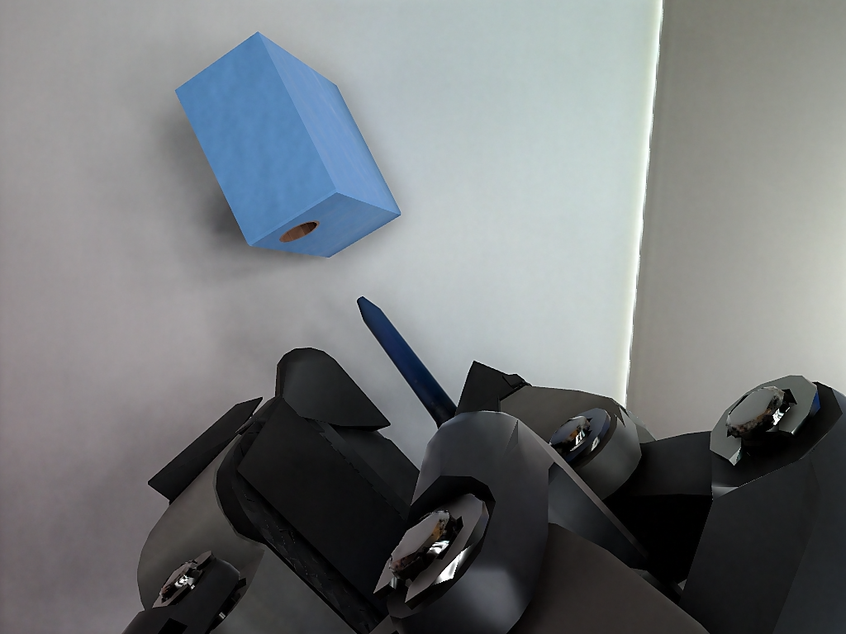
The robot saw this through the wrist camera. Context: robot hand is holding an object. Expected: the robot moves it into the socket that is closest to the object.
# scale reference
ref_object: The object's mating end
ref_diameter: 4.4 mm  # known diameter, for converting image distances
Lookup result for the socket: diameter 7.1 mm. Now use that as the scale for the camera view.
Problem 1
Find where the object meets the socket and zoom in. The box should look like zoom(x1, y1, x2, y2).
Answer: zoom(220, 150, 560, 490)
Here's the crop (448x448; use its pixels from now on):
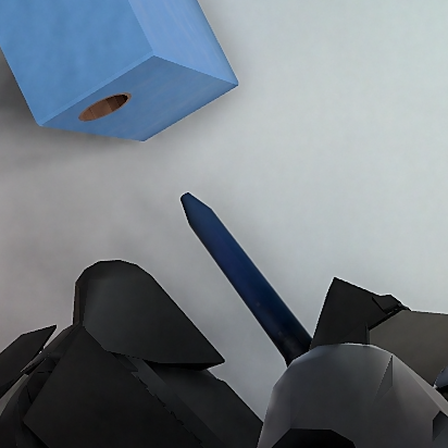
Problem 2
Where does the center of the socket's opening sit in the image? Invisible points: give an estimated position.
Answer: (105, 107)
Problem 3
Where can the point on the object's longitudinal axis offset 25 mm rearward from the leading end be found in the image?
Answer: (289, 336)
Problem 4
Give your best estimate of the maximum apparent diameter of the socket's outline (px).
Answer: 49 px
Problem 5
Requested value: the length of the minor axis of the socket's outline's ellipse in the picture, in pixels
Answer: 14 px
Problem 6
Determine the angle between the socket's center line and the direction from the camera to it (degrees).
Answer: 73.2°
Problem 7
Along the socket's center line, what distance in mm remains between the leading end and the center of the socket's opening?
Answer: 17 mm
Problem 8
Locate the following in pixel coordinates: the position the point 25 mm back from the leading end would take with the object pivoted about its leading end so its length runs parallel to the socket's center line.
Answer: (263, 356)
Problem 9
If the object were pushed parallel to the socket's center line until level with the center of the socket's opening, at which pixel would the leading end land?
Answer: (134, 93)
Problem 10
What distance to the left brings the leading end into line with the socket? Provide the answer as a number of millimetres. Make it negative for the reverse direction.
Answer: 5
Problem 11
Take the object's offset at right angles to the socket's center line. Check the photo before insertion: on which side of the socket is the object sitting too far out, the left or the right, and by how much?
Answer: The right, 5 mm
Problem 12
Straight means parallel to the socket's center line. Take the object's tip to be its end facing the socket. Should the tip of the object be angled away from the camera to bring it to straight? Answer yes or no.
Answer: no
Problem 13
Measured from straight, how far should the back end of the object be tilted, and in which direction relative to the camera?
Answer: 10.5°, away from the camera
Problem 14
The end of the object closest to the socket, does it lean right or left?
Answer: It leans left.
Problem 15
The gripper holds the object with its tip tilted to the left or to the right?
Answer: The tip is tilted to the left.
